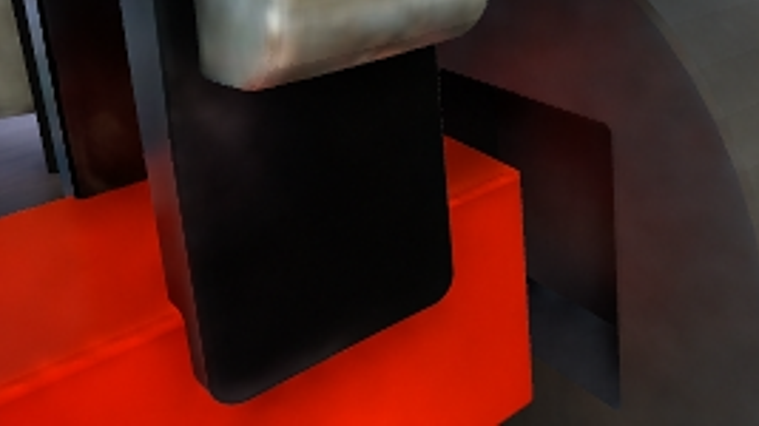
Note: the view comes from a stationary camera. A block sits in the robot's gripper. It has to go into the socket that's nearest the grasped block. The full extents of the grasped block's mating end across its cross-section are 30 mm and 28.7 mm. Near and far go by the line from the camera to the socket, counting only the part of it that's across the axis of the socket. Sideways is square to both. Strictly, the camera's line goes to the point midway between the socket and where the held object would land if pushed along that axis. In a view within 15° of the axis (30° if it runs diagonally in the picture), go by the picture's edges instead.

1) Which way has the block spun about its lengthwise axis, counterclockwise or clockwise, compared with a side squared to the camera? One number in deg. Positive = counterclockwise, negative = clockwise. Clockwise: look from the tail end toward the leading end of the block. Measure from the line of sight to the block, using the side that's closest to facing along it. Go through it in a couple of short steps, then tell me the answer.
Across its leading end, its midline runs from [444, 130] to [461, 345]
Square to the camera, that would run from [409, 131] to [498, 357]
So it's rolled about 33° clockwise
So: -33
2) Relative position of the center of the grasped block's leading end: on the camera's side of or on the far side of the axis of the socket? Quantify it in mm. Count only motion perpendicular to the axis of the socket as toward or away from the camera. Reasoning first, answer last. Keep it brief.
Leading end at [453, 242], socket at [513, 223]
Gap along the axis ≈ 4.6 mm
Pushed straight in, it lands at [485, 228]
Its miss has a component of 28.2 px away from the camera
Scale that way ≈ 4.37 px/mm
Offset = 28.2 / 4.37 = 6.5 mm
So: far side, 6.5 mm
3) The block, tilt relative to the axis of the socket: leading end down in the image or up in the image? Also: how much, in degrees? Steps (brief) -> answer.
Leading end at [453, 242]
30 mm back along its center line: [182, 363]
If it were straight, that would be at [183, 361]
The difference has a component of 1.9 px down in the image
At about 10.76 px/mm, that's 1.9 / 10.76 = 0.2 mm
Its tail end leans asin(0.2 / 30) = 0° that way
So: 0°
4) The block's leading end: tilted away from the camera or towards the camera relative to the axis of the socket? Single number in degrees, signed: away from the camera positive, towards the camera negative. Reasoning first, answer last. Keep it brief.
If it were straight, the block would be seen about 62° from end-on
It's seen about 63° from end-on
Its tail end leans 63 - 62 = 1° away from the camera, so its leading end points towards the camera
So: -1
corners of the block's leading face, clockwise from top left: [379, 99], [524, 169], [536, 403], [399, 297]
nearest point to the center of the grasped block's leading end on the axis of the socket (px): [481, 238]
